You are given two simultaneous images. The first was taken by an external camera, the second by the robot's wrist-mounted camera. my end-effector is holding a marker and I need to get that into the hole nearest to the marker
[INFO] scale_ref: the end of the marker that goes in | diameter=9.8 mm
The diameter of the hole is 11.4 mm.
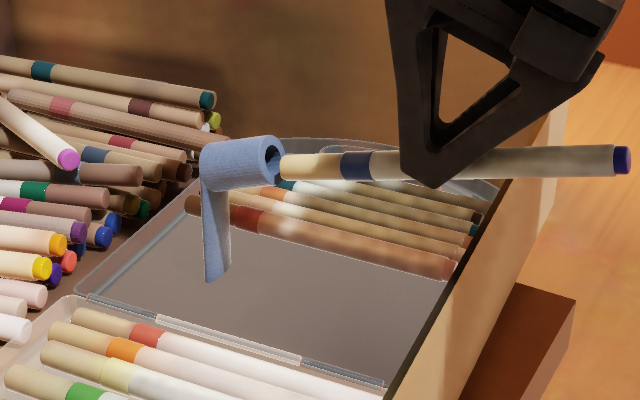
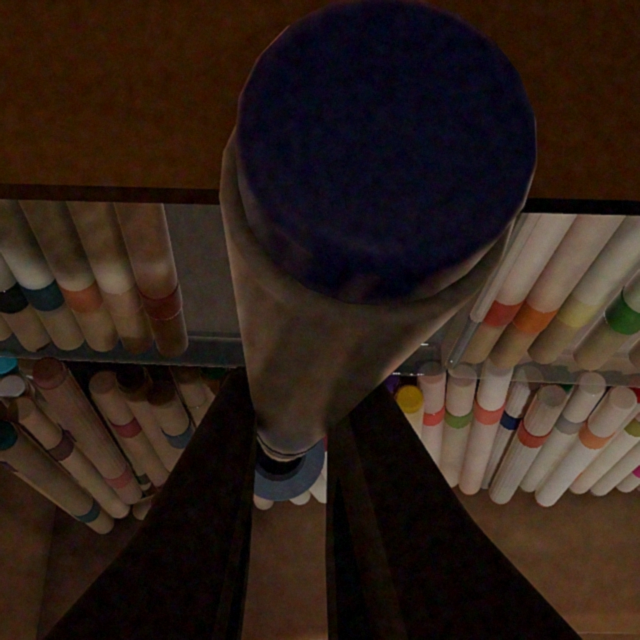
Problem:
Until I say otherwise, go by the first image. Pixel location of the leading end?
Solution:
(284, 167)
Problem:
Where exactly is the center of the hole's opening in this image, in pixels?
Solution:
(273, 159)
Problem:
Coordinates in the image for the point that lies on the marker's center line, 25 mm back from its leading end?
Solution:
(343, 166)
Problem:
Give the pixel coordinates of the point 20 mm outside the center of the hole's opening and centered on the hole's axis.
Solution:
(318, 154)
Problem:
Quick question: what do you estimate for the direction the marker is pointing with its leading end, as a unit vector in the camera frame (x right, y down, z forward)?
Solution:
[-0.88, 0.00, 0.48]
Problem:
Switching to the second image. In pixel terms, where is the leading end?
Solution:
(284, 436)
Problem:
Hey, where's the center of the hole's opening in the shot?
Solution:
(278, 453)
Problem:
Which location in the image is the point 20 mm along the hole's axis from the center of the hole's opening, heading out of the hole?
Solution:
(277, 456)
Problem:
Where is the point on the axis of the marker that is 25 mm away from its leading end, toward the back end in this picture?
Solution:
(287, 426)
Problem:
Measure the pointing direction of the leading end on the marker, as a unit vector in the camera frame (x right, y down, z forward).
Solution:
[-0.07, 0.23, 0.97]
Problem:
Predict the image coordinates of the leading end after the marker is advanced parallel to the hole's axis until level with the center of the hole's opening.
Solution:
(284, 436)
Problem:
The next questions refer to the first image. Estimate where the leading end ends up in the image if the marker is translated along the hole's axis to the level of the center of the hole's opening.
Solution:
(274, 169)
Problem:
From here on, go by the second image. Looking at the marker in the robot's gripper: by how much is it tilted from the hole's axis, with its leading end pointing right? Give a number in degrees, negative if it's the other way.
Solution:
-1
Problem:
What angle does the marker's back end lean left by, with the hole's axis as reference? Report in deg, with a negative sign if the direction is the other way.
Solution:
-1
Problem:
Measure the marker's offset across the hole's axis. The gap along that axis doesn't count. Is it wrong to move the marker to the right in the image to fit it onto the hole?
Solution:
Yes
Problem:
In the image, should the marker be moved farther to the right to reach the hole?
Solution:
No
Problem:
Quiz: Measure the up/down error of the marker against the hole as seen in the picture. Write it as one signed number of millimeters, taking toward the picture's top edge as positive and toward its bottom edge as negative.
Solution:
+3 mm
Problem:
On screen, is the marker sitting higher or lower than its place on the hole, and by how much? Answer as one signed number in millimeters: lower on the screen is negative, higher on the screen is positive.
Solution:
+3 mm
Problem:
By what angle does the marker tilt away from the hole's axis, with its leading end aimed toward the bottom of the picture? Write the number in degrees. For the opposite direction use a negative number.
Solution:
5
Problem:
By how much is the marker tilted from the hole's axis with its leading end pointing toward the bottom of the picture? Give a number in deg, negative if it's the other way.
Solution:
5
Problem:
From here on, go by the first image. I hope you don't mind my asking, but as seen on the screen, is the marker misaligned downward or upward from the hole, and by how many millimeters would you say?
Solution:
Downward, 3 mm
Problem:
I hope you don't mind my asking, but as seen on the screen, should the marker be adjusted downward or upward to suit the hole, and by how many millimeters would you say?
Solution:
Upward, 3 mm
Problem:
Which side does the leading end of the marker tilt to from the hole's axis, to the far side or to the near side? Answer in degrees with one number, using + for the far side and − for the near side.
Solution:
-1
